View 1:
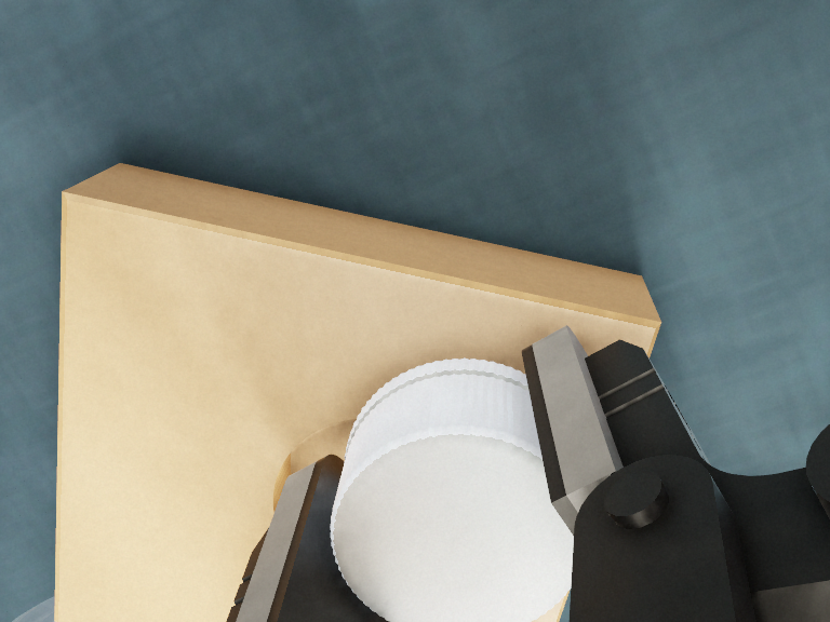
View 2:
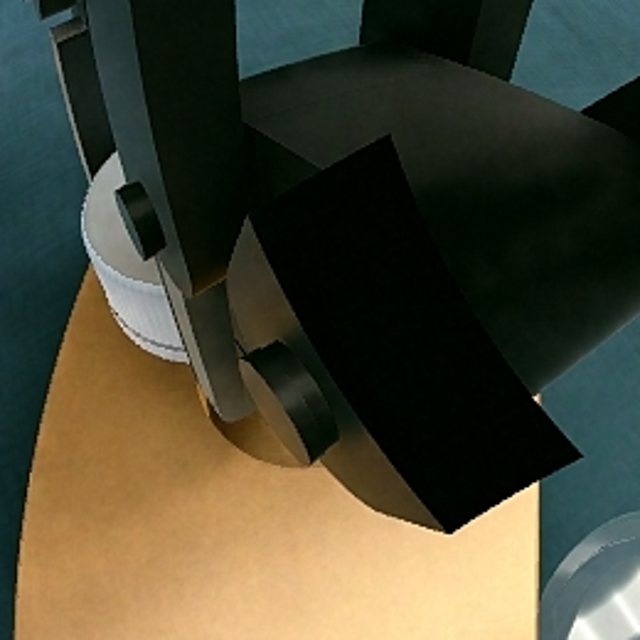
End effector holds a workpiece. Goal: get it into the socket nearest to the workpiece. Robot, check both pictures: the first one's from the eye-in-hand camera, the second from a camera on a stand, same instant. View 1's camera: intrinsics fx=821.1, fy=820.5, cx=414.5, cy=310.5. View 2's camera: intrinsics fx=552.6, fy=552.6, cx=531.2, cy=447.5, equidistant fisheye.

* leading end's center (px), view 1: [462, 461]
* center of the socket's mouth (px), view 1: [381, 514]
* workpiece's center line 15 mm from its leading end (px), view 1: [464, 529]
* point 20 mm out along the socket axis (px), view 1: [358, 606]
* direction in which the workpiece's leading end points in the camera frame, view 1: [0.04, -0.39, 0.92]
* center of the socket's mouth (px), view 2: [305, 356]
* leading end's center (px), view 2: [212, 266]
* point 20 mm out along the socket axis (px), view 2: [310, 288]
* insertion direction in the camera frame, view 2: [-0.39, 0.25, 0.89]
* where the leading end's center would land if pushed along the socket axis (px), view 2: [216, 286]
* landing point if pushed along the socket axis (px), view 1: [464, 438]

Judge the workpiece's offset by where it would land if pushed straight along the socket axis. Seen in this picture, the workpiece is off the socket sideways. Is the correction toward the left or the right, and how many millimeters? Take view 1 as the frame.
Toward the left, 10 mm

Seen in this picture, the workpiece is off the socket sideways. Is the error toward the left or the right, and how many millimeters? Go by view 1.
Toward the right, 10 mm

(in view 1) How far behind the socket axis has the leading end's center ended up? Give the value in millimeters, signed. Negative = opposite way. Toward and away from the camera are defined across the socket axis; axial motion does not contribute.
-16

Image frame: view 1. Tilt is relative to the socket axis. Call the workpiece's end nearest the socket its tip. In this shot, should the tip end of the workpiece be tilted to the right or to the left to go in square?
It should be tilted to the right.

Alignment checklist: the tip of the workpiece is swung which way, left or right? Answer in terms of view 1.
left
